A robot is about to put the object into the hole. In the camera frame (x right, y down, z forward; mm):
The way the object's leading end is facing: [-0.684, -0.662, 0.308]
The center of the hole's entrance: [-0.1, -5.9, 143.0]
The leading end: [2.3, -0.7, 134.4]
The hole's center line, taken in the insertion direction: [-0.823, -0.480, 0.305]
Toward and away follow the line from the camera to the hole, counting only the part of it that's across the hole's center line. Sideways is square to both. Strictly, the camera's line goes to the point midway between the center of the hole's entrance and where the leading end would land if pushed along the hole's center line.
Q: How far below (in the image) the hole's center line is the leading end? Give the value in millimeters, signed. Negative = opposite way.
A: +3

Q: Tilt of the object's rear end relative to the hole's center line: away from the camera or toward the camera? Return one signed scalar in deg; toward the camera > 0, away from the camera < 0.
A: +1.0

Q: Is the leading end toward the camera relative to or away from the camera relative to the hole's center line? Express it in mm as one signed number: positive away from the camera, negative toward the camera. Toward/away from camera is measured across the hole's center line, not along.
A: -7

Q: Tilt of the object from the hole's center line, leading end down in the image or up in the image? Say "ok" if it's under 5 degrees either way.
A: up
